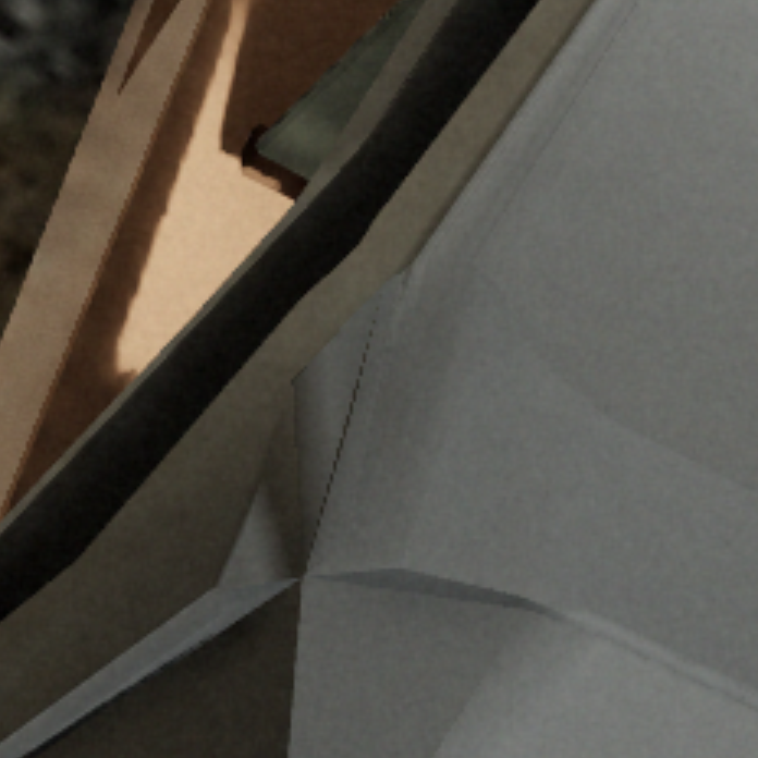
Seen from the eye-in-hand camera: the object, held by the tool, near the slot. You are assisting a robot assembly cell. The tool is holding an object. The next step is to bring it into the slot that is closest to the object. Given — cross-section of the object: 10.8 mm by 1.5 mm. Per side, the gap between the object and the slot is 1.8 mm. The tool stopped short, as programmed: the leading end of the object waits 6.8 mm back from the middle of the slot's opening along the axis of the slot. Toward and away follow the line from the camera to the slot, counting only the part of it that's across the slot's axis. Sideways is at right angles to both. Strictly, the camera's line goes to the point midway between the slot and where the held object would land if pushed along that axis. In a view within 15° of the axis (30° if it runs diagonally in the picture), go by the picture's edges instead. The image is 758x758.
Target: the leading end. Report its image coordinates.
(321, 180)
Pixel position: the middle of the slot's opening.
(331, 188)
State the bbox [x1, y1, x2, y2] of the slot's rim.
[234, 119, 425, 258]
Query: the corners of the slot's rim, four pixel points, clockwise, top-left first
(253, 119), (425, 205), (410, 258), (234, 171)
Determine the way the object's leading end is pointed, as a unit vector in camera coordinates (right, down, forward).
[-0.51, 0.48, 0.71]
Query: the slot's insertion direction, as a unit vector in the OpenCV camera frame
[-0.45, 0.56, 0.70]
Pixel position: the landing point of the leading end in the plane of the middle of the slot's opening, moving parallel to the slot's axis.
(282, 229)
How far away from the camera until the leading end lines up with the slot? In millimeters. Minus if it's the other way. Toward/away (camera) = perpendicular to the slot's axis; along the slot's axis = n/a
+6
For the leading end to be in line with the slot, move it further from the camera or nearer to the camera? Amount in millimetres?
further, 6 mm
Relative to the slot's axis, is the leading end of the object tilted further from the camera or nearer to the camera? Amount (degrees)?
further, 1 degree
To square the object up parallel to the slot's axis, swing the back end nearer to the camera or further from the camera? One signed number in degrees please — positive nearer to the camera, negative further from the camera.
-1
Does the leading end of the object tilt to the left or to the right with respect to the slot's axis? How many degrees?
left, 6 degrees
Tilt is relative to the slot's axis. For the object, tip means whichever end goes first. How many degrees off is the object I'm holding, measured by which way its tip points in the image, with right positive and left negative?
-6°
